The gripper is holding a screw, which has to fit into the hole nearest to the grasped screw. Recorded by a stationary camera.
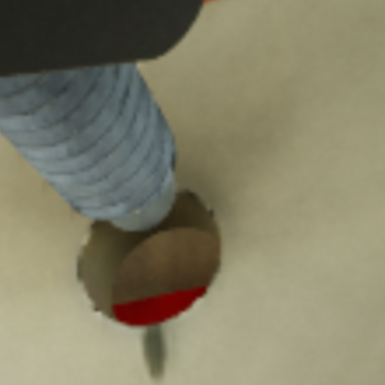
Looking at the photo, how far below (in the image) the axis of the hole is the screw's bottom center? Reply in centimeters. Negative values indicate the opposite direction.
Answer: -0.55
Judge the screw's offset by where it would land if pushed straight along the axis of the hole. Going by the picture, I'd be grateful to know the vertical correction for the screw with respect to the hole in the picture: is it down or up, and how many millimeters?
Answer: Down, 5.5 mm
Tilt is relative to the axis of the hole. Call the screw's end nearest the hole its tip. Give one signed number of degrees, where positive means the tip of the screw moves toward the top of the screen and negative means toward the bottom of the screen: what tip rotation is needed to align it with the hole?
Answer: -2
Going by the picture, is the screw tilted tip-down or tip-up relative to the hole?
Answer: tip-up
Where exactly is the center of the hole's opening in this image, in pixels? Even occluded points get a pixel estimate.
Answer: (147, 256)
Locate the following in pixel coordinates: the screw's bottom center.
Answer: (141, 198)
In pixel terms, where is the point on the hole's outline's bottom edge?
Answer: (150, 324)
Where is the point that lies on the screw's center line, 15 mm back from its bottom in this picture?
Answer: (90, 128)
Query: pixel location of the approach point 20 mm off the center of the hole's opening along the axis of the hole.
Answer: (74, 167)
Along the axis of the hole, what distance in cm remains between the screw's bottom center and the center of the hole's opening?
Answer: 0.19 cm
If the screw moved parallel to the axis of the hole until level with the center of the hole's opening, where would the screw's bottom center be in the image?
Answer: (147, 206)
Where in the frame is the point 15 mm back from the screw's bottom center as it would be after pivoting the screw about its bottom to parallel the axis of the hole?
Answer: (89, 124)
